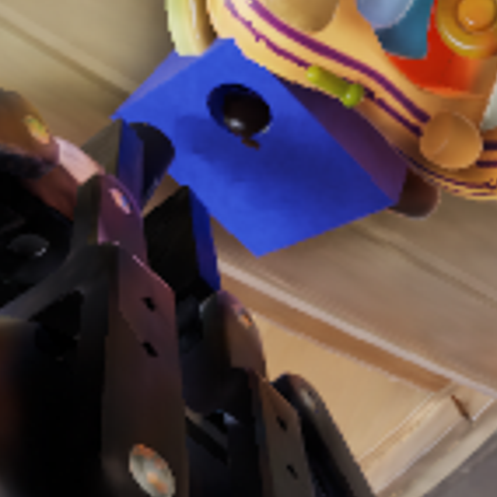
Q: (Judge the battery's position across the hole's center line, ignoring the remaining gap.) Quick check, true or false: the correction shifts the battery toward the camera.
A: True

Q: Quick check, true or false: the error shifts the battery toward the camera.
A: False

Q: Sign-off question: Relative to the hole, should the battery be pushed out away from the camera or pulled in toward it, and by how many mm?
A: In toward the camera, 12.9 mm

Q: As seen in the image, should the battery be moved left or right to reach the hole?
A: Right
